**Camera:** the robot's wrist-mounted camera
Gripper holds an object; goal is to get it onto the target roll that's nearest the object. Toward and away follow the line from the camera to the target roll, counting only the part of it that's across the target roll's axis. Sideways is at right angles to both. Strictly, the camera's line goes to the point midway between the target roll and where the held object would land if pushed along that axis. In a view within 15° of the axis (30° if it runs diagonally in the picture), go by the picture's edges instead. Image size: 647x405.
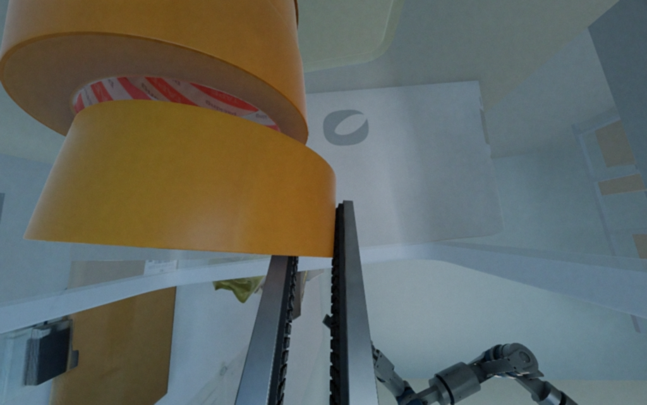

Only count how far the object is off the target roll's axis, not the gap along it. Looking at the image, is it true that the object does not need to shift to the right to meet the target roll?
Yes
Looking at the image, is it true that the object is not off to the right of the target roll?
No
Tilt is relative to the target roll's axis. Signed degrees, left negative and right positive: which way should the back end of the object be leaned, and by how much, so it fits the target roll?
+10°
